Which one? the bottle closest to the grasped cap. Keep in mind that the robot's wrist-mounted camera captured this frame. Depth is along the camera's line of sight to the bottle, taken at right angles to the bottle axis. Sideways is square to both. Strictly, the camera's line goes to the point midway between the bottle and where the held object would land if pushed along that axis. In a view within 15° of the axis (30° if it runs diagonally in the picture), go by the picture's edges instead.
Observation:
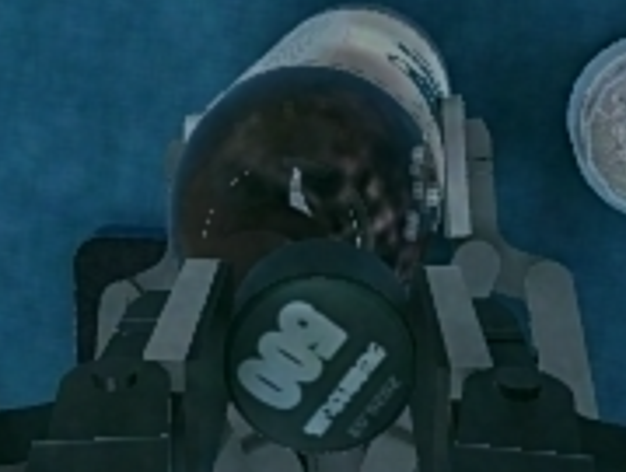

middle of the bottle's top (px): (260, 290)
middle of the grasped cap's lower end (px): (321, 323)
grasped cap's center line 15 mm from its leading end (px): (319, 366)
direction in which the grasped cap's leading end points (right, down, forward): [0.02, -0.25, 0.97]
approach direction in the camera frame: [0.14, -0.24, 0.96]
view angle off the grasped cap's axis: 24.0 deg
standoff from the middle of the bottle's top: 32.7 mm
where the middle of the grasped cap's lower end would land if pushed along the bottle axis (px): (345, 251)
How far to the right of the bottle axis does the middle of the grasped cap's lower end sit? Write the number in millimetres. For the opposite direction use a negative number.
11.8
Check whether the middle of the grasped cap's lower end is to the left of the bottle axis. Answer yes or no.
no
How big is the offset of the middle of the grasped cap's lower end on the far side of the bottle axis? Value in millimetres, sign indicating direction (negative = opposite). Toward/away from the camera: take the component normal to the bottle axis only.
-14.0
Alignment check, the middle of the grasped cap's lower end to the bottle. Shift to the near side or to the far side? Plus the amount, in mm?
far side, 14.0 mm
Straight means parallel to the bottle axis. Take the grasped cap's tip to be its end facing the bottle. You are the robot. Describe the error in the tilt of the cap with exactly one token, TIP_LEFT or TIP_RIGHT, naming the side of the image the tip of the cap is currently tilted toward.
TIP_LEFT
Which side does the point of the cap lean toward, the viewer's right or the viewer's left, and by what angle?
The viewer's left, 6.5°
